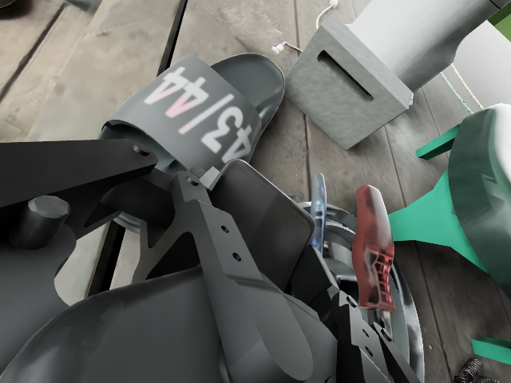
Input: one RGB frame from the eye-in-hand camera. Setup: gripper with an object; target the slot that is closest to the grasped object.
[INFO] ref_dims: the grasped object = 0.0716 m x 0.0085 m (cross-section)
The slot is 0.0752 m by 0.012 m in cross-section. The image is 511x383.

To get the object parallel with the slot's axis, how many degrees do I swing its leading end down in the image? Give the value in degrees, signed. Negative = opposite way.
+10
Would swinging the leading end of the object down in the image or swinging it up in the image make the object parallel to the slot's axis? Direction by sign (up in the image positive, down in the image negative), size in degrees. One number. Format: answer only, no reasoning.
-10
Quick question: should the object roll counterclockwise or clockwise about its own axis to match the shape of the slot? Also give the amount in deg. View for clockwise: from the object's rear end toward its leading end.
Counterclockwise, 4 deg
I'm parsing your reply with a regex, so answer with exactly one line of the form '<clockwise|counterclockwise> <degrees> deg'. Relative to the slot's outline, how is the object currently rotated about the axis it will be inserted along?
clockwise 4 deg
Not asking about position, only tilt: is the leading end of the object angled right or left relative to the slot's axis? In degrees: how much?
Right, 2 deg
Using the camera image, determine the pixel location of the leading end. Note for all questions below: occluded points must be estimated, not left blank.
(277, 189)
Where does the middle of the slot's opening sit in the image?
(345, 78)
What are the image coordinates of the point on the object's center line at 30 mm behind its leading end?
(252, 228)
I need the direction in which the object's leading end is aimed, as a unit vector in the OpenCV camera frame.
[0.52, -0.77, 0.37]
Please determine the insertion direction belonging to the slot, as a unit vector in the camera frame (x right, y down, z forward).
[0.49, -0.69, 0.52]
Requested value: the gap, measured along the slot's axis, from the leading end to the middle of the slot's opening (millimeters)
168.8 mm
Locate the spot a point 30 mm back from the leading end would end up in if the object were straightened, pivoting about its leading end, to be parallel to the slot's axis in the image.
(254, 225)
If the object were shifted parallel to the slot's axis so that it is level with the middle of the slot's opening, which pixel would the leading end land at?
(348, 79)
